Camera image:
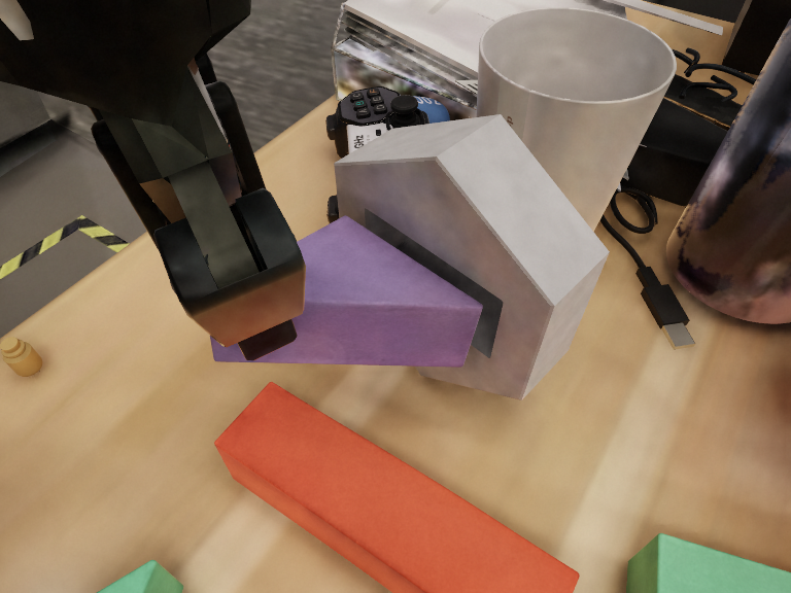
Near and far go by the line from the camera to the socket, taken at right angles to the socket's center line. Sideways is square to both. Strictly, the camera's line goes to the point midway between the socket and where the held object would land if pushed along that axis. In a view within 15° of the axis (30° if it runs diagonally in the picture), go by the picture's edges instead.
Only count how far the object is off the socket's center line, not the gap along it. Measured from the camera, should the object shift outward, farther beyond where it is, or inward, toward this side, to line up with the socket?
Inward

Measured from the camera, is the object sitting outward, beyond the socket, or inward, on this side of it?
Outward

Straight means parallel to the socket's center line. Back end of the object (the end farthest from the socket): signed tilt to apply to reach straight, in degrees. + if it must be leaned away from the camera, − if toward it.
9°

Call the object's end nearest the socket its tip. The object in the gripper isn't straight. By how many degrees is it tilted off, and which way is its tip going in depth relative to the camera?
9°, tip away from the camera

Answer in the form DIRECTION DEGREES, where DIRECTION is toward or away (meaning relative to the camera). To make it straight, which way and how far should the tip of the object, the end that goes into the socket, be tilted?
toward 9

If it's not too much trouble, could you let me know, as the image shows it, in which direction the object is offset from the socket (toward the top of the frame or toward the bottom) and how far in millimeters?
Toward the top of the frame, 3.8 mm

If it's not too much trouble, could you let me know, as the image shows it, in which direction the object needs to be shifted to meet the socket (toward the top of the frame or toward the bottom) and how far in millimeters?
Toward the bottom of the frame, 3.8 mm

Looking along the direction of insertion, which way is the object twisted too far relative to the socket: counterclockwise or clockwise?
clockwise

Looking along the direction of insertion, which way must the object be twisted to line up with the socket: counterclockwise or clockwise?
counterclockwise

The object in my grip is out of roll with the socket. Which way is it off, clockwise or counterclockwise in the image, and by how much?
Clockwise, by 2°.
